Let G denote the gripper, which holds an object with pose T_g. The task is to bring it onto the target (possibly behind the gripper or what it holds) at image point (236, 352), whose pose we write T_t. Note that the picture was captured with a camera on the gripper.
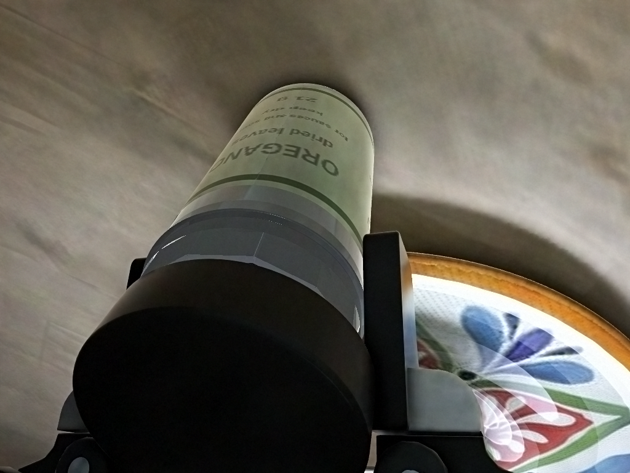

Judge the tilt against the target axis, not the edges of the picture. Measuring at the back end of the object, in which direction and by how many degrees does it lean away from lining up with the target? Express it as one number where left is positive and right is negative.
+3°
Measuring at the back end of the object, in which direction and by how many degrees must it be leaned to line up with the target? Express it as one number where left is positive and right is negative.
-3°
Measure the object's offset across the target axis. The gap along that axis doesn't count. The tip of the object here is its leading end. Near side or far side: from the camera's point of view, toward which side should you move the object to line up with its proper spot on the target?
Near side
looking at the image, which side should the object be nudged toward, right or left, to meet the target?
left
